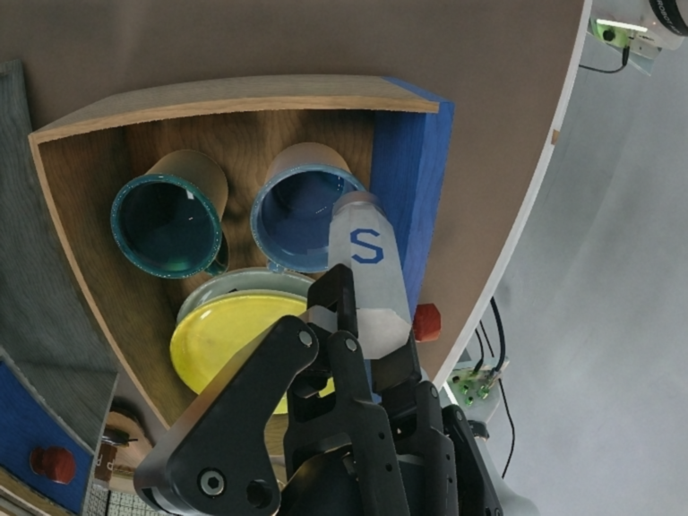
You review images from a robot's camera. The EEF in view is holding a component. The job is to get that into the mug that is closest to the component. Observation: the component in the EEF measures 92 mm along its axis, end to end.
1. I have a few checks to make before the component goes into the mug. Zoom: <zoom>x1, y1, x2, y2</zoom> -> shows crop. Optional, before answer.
<zoom>230, 80, 550, 400</zoom>
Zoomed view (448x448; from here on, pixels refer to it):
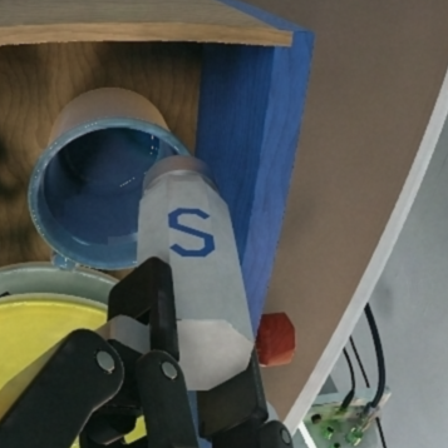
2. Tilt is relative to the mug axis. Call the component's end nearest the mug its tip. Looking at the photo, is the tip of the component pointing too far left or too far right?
It's pointing too far right.
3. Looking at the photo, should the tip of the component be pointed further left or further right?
It should be pointed further left.
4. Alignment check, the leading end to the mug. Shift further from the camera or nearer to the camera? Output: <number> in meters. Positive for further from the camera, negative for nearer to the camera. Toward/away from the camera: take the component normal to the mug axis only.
0.0020
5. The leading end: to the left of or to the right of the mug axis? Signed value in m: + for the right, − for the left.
0.0287
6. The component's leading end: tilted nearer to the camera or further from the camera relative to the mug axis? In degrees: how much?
3° nearer
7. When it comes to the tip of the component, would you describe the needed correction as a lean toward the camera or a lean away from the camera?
Away
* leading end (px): [179, 185]
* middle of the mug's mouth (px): [115, 201]
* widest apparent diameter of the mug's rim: 158 px
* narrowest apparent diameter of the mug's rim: 136 px
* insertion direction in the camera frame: [-0.14, -0.58, 0.81]
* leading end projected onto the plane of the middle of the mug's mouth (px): [178, 182]
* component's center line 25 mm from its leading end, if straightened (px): [191, 215]
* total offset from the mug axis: 0.0288 m
